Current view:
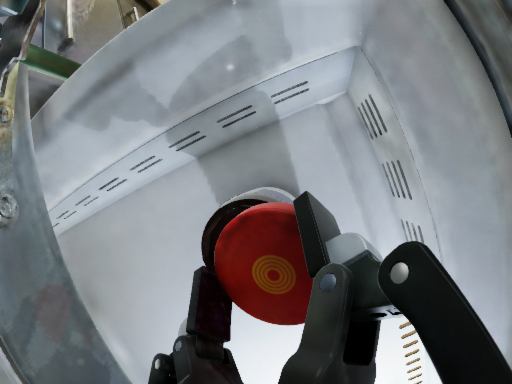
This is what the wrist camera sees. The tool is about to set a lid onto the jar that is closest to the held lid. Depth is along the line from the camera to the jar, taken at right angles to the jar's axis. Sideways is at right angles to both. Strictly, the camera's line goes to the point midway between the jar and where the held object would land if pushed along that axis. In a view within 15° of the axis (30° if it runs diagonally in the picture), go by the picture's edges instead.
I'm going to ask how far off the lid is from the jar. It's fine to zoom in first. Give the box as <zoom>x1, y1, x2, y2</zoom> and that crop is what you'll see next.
<zoom>170, 100, 450, 380</zoom>
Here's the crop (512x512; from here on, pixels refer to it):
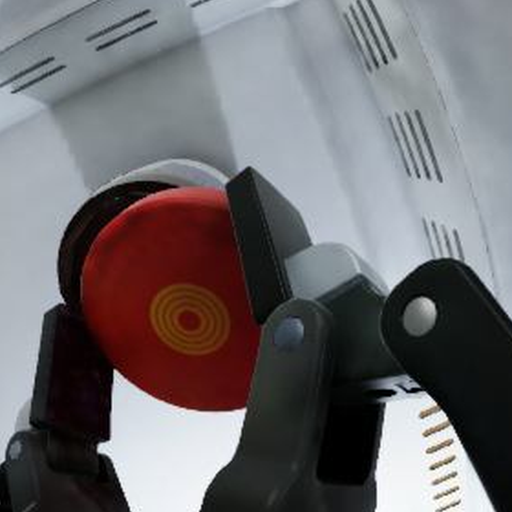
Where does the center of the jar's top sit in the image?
(143, 284)
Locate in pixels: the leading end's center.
(201, 300)
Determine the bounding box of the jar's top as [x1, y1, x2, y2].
[58, 195, 234, 365]
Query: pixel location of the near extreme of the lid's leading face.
(249, 198)
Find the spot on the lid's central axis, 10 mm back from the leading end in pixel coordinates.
(190, 318)
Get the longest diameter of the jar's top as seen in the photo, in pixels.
180 px
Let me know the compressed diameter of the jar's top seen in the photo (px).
165 px
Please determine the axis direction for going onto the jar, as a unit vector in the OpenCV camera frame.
[0.18, -0.07, 0.98]
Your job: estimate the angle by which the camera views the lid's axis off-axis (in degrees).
33°
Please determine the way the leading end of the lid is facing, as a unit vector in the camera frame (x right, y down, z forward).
[0.36, -0.21, 0.91]
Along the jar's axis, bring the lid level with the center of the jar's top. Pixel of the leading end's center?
(206, 282)
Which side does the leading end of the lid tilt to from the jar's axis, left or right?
right
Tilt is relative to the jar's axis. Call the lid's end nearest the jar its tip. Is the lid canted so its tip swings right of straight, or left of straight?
Right
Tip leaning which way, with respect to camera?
Toward the camera.
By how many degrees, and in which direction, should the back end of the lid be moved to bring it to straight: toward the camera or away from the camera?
12°, toward the camera
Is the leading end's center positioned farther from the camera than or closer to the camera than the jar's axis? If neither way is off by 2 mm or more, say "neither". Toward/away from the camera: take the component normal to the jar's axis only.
closer
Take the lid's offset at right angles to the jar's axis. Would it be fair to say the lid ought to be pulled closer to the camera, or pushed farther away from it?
pushed
